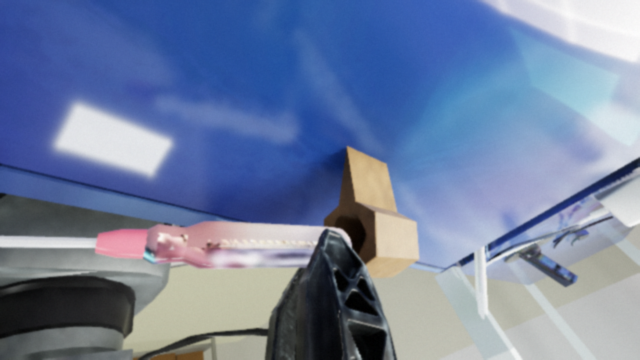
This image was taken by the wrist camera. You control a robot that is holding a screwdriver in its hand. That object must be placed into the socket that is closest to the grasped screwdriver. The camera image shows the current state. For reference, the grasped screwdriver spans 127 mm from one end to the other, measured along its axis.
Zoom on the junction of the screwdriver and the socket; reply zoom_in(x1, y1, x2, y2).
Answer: zoom_in(190, 140, 410, 360)
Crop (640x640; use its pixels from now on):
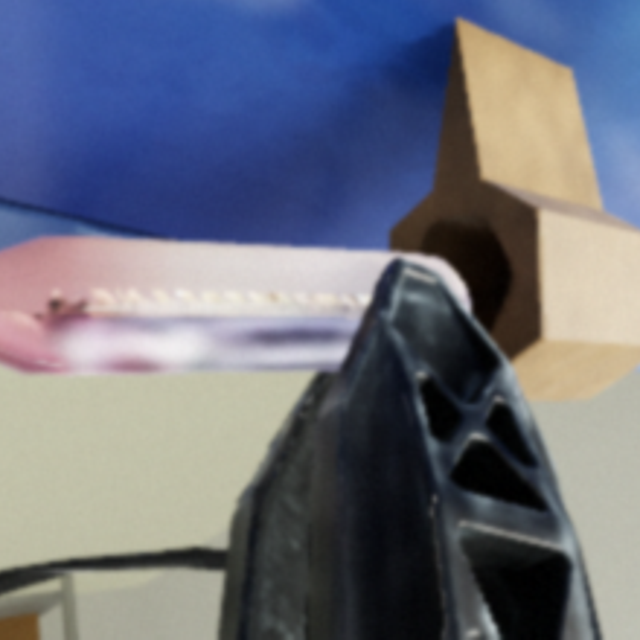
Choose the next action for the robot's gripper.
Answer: Swing the screwdriver's rear end 3° toward the top of the picture and 8° toward the viewer, pivoting on its leading end. Shift the screwdriver 0.5 cm toward the top of the picture. Then push it straight in.
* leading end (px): (447, 311)
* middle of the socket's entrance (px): (457, 278)
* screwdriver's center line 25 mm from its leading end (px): (310, 309)
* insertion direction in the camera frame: [0.72, 0.22, 0.65]
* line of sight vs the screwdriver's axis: 50°
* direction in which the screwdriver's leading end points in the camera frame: [0.82, 0.15, 0.56]
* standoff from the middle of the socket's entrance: 0.2 cm
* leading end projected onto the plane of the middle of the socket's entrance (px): (454, 312)
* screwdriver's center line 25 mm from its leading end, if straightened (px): (326, 300)
